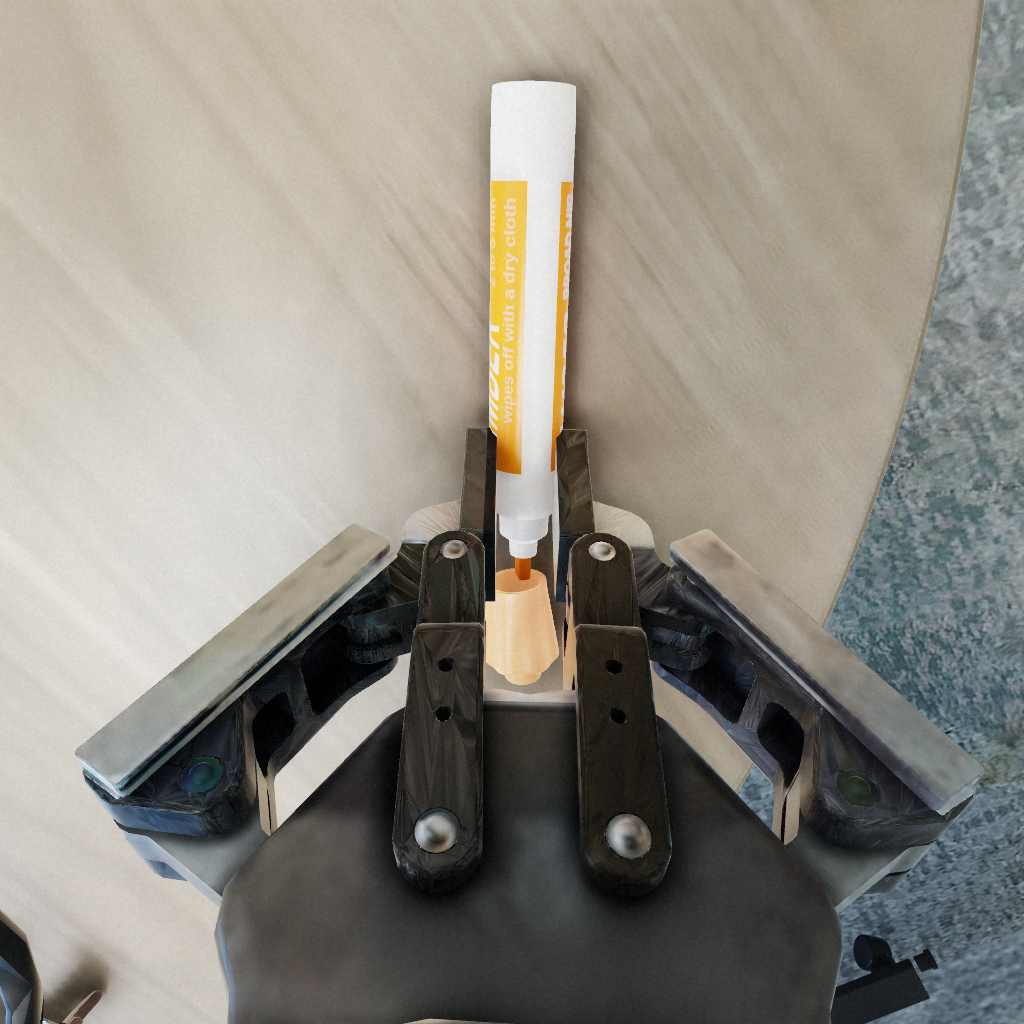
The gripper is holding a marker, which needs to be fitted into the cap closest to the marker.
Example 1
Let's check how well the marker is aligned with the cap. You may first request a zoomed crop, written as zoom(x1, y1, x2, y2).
zoom(420, 470, 600, 650)
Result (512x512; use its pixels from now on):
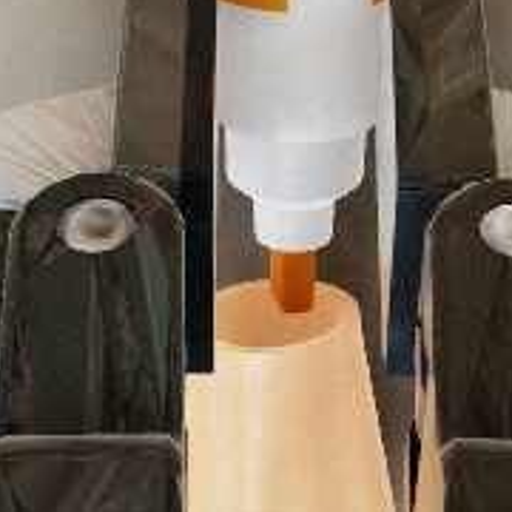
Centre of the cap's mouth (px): (272, 313)
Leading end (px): (291, 304)
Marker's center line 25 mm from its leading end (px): (297, 46)
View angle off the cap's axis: 65.0°
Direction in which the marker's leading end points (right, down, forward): [-0.01, 0.92, 0.39]
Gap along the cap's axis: 0.6 mm
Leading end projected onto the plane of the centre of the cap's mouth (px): (292, 310)
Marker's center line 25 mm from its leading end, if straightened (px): (271, 43)

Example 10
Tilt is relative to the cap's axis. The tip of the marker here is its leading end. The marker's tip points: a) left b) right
a

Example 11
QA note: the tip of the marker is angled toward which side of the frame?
Left
